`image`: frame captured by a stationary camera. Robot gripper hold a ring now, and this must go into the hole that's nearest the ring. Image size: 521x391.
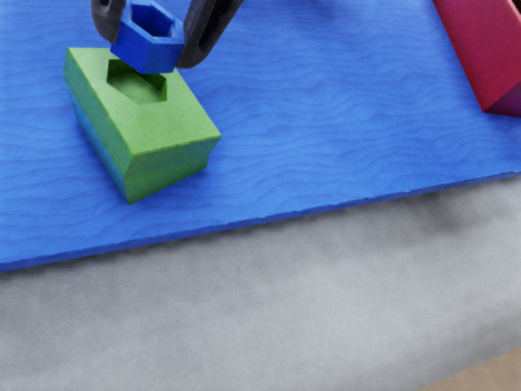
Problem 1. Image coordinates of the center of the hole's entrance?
(138,80)
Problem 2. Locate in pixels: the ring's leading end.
(142,51)
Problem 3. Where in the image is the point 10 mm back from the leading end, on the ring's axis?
(151,26)
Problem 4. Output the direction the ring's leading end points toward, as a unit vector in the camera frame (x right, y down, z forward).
[-0.50, 0.52, 0.69]
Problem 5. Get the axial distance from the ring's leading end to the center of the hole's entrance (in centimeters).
1.68 cm
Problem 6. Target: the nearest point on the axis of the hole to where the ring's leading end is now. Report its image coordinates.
(151,44)
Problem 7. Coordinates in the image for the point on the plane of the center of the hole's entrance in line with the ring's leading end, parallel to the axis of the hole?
(130,88)
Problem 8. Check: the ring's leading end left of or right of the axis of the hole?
Left
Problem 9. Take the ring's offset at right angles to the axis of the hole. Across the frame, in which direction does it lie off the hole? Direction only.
left
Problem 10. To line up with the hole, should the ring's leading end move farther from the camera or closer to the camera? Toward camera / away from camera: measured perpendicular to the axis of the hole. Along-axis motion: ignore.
Farther
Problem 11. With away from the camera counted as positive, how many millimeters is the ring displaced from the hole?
-6.3 mm
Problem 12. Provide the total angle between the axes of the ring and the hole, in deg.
0.3°
